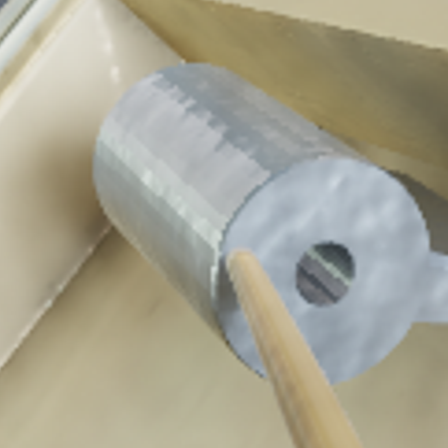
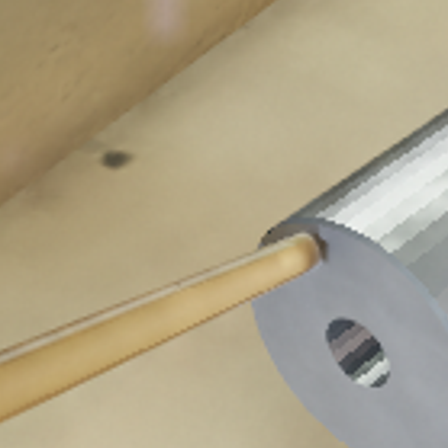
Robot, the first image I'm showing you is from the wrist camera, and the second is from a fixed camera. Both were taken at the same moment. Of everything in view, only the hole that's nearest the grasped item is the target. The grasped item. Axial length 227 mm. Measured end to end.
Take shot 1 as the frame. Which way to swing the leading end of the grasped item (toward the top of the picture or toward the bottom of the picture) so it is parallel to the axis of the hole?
Down
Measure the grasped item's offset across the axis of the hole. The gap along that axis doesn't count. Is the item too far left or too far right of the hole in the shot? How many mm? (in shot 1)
Left, 10 mm
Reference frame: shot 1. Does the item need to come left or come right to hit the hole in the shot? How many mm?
Right, 10 mm
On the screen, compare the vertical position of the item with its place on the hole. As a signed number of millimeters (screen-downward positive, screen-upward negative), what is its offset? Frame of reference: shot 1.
-3 mm
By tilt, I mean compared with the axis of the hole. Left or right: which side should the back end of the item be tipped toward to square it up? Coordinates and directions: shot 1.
Right
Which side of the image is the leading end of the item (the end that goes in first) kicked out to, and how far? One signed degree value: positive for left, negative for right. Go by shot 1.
-9°
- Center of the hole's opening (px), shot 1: (325, 274)
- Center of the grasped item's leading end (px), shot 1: (240, 260)
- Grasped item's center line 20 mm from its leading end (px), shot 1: (280, 347)
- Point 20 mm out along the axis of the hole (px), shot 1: (404, 340)
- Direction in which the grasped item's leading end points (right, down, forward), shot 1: [-0.20, -0.19, 0.96]
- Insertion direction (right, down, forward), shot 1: [-0.35, -0.10, 0.93]
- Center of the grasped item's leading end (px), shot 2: (309, 250)
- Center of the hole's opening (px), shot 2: (357, 353)
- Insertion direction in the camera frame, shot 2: [0.59, -0.57, 0.58]
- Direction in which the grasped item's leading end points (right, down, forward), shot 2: [0.70, -0.43, 0.56]
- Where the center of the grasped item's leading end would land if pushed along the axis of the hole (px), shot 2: (316, 245)
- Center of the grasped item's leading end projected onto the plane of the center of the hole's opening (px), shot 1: (237, 257)
